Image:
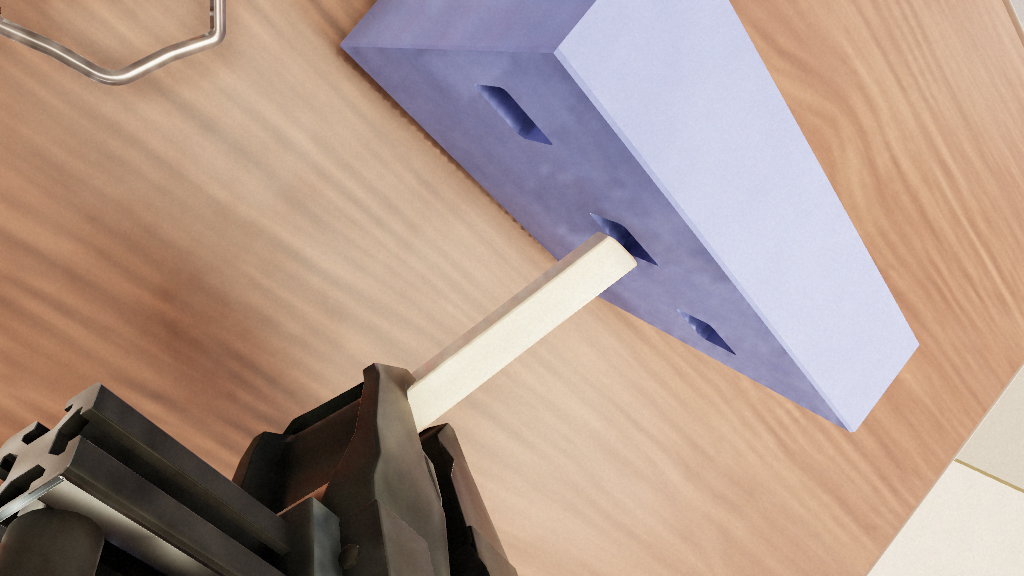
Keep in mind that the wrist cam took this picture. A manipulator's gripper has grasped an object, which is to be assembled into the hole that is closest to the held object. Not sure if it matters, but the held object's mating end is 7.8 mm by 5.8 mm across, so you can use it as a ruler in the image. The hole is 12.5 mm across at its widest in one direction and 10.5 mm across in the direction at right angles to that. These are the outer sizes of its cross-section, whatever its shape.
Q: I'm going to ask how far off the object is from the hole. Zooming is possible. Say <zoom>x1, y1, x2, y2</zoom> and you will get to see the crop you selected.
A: <zoom>490, 170, 790, 470</zoom>
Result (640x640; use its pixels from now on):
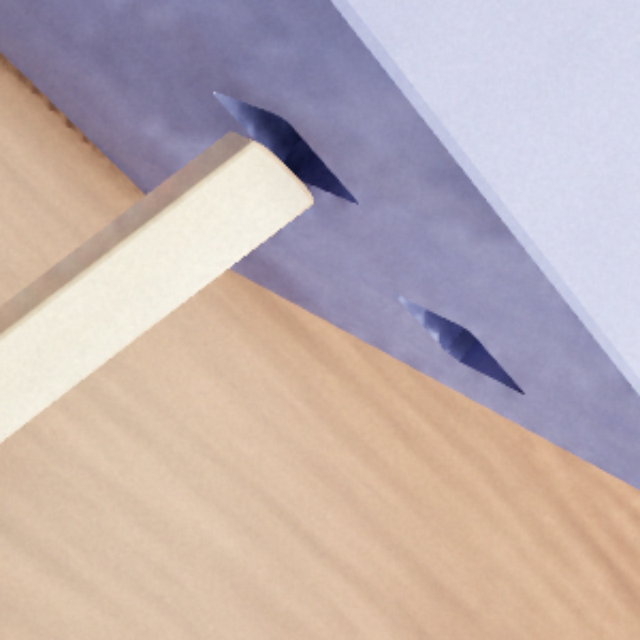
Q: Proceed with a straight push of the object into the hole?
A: No. Tilt the object's rear end 13° right, pivoting on its leading end. Roll it 14° clockwise, as seen from its rear end. Move the object 4.6 mm away from the camera. Then slide it straight in.
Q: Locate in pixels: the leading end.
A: (281, 160)
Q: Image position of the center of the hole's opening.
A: (284, 147)
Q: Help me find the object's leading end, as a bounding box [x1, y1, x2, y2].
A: [244, 119, 318, 201]
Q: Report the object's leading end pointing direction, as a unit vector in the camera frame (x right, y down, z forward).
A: [0.79, -0.62, 0.06]
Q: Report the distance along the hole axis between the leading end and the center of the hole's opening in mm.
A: 2.1 mm
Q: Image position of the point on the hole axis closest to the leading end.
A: (269, 166)
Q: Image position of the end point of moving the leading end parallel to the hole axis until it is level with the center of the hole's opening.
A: (297, 140)
